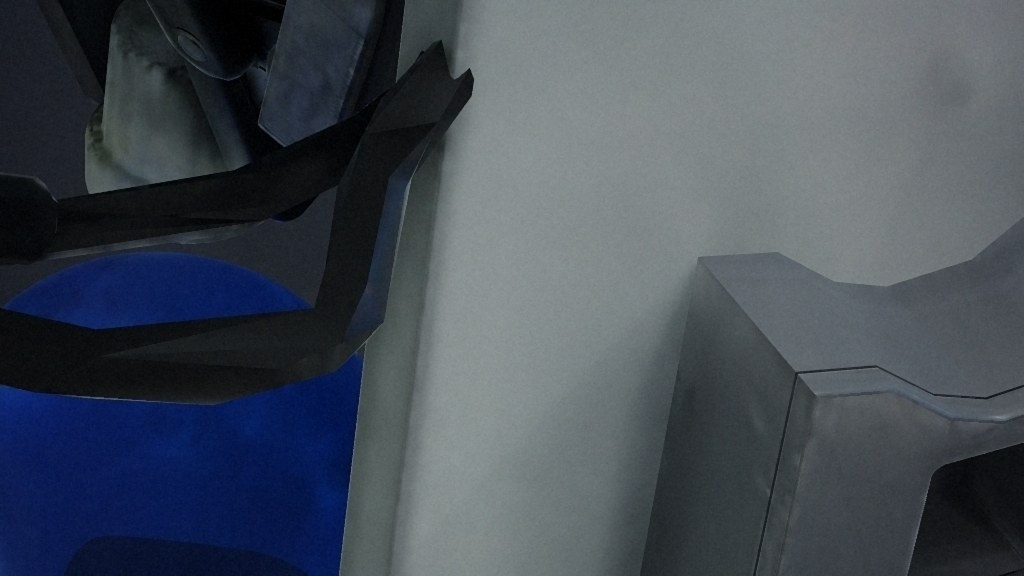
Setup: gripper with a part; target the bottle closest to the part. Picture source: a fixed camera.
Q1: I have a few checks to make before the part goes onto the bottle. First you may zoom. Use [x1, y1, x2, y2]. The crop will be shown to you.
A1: [30, 0, 460, 430]
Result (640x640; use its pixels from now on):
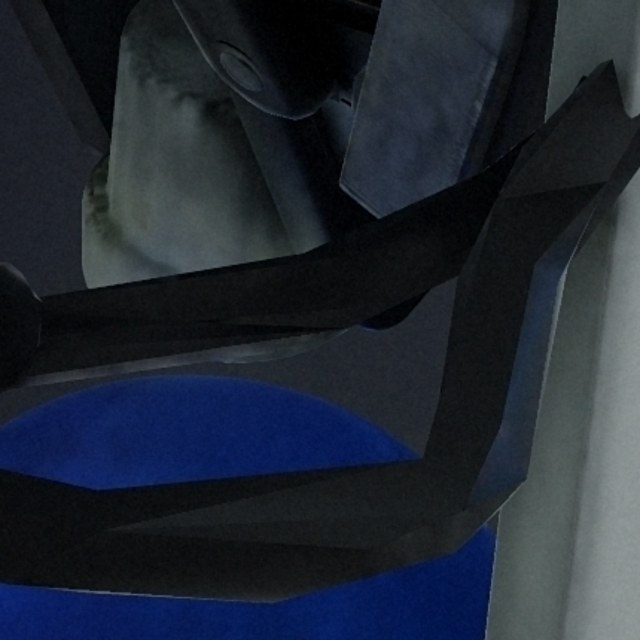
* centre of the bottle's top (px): [203, 424]
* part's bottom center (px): [232, 265]
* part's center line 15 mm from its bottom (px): [237, 129]
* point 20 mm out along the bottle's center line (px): [215, 237]
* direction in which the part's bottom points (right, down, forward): [-0.08, 0.74, 0.67]
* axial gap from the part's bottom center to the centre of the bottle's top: 15.0 mm
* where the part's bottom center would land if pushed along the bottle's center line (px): [223, 404]
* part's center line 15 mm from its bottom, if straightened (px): [242, 121]
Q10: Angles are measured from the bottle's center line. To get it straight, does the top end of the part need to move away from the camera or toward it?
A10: Away
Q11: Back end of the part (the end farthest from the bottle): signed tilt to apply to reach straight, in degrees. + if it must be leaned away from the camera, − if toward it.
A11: 4°
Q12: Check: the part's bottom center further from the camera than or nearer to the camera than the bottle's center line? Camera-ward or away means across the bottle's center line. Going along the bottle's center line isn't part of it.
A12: further
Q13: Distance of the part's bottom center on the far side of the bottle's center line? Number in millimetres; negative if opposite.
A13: 2.9
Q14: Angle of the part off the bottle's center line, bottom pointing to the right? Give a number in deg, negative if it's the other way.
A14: 1
